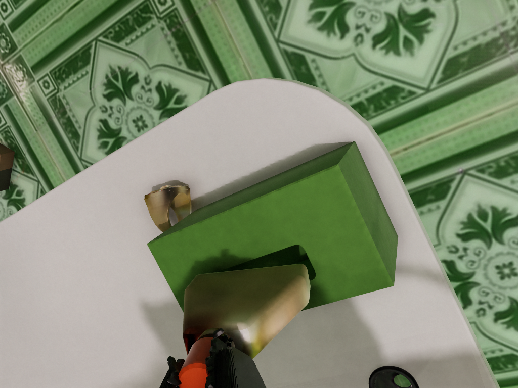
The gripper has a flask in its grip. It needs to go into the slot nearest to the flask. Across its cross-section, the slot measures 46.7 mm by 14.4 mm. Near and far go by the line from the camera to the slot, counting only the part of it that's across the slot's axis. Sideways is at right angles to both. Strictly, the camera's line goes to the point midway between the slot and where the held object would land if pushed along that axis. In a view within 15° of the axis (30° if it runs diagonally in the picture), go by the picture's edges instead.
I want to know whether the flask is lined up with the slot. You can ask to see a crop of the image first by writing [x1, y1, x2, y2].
[90, 98, 380, 388]
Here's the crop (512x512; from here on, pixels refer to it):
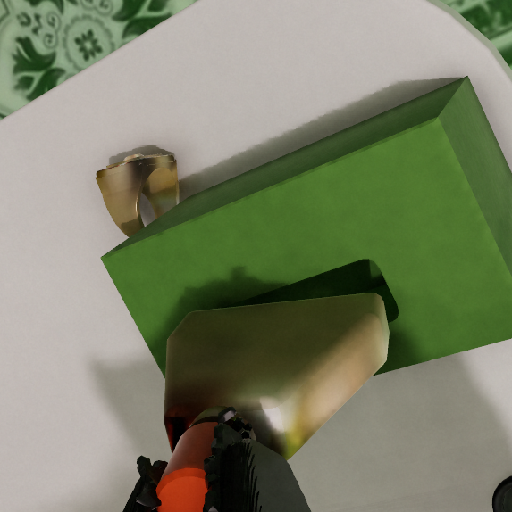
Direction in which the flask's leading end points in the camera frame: [0.22, -0.22, 0.95]
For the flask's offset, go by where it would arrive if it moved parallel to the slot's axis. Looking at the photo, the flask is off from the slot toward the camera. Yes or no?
Yes
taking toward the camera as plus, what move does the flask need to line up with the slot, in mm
-0.6 mm
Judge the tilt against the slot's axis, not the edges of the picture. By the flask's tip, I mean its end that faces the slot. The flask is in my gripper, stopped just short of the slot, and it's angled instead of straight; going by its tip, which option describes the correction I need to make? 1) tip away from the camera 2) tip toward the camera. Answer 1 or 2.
2
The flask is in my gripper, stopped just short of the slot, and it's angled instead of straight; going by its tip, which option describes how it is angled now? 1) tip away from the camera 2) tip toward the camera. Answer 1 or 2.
1
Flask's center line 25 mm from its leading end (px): (253, 381)
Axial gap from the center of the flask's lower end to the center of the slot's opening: 2.9 mm
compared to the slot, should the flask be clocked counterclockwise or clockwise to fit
counterclockwise
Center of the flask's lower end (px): (286, 322)
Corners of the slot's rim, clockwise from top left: (189, 319), (373, 255), (403, 318), (218, 374)
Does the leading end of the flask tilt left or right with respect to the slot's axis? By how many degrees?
Left, 3 degrees
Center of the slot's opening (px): (290, 318)
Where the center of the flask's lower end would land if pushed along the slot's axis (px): (291, 316)
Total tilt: 8 degrees
